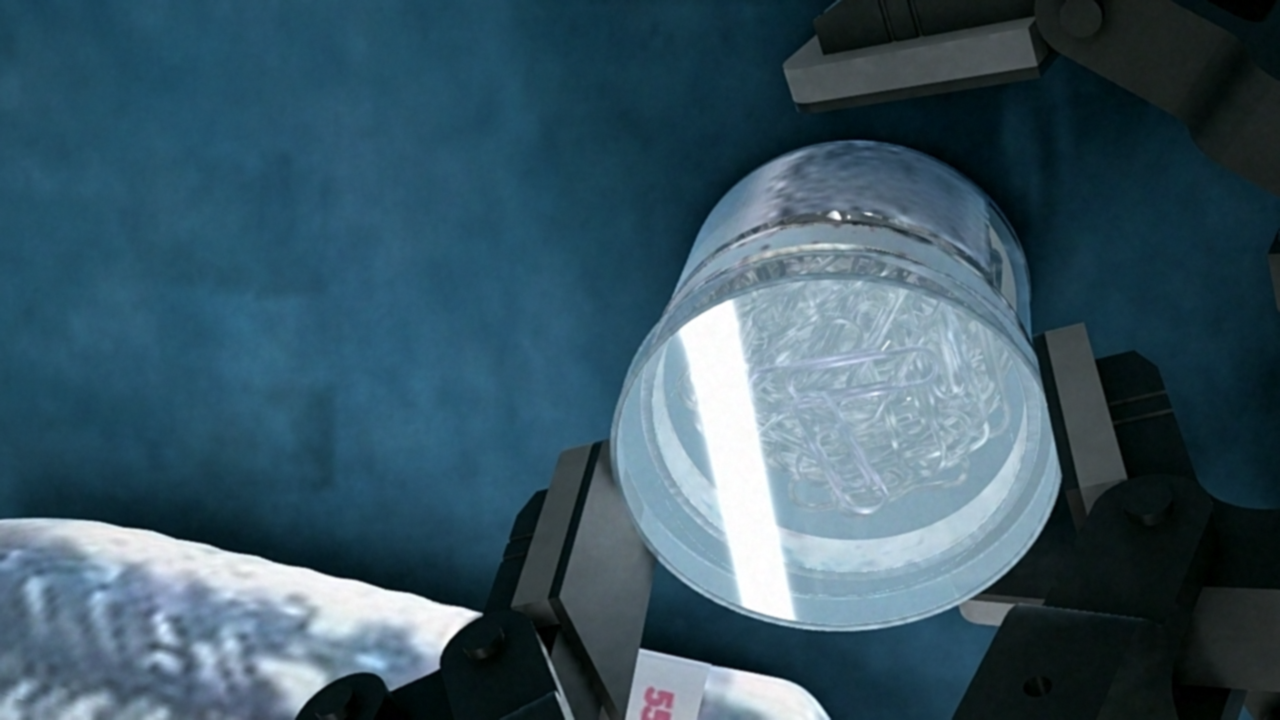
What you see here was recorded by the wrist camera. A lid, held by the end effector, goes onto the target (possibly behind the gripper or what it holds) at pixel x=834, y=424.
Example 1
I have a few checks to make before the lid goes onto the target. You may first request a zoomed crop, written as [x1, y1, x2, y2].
[490, 10, 1200, 720]
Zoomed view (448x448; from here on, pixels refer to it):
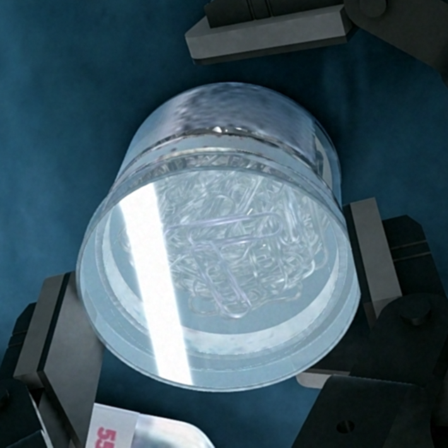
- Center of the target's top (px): (217, 261)
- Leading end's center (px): (215, 270)
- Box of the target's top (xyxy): [95, 147, 348, 359]
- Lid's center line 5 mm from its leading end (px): (215, 283)
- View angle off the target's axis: 32.7 degrees
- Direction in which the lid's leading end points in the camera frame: [0.12, -0.55, 0.83]
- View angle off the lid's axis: 36.6 degrees
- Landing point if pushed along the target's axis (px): (217, 261)
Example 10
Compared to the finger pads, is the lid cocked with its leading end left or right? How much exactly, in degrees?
0.0 degrees
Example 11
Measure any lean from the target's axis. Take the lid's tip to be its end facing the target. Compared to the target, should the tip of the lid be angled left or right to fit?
Right.
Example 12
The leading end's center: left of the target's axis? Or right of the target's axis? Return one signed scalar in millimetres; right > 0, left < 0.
0
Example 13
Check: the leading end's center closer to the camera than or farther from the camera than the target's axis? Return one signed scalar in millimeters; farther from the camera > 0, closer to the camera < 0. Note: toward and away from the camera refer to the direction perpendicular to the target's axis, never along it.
0
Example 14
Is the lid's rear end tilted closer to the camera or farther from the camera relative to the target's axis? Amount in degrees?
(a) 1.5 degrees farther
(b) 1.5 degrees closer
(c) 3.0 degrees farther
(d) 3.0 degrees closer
c
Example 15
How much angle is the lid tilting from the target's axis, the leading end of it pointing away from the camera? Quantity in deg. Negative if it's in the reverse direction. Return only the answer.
-3.0
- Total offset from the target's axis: 0 mm
